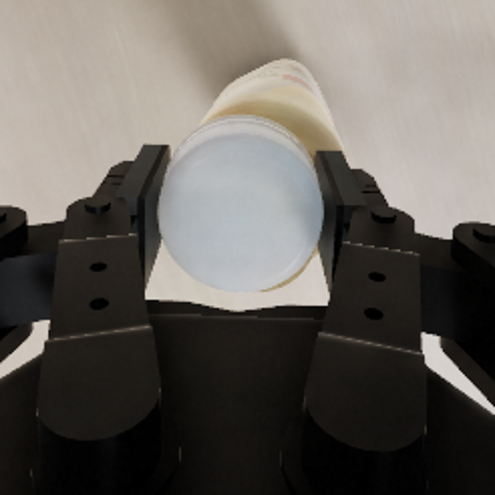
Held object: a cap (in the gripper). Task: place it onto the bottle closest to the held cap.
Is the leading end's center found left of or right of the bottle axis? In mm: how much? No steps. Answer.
Left, 6.5 mm
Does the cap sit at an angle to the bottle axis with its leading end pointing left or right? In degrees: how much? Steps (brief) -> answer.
Leading end at (241, 188)
20 mm back along its center line: (240, 217)
If it were straight, that would be at (232, 215)
The difference has a component of 7.7 px right
At about 4.25 px/mm, that's 7.7 / 4.25 = 1.8 mm
Its tail end leans asin(1.8 / 20) = 5° that way, so its leading end points left
So: Left, 5°
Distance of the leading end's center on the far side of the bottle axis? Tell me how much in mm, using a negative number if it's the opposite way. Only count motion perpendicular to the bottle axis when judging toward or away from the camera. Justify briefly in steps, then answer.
Leading end at (241, 188), bottle at (254, 234)
Gap along the axis ≈ 8.1 mm
Pushed straight on, it lands at (243, 179)
Its miss has a component of 51.4 px toward the camera
Scale that way ≈ 3.35 px/mm
Offset = 51.4 / 3.35 = 15.3 mm
So: -15.3
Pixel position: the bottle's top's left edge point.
(194, 219)
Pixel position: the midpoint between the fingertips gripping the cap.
(241, 188)
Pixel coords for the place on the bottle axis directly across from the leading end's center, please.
(252, 246)
